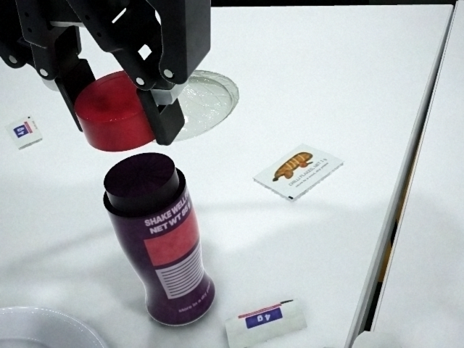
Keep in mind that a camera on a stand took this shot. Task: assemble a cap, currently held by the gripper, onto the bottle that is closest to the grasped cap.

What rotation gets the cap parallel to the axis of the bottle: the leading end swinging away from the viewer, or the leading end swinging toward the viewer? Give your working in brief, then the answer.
If it were straight, the cap would be seen about 60° from end-on
It's seen about 57° from end-on
Its top leans 60 - 57 = 3° toward the viewer, so its leading end points away from the viewer
Answer: Toward
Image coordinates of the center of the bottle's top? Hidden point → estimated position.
[139, 174]
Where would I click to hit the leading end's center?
[129, 123]
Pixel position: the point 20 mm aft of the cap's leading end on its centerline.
[118, 93]
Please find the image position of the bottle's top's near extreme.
[145, 194]
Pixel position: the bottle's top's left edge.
[103, 185]
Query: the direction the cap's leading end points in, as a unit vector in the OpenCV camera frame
[0.19, 0.75, 0.63]
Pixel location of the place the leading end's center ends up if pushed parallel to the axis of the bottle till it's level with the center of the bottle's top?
[145, 170]
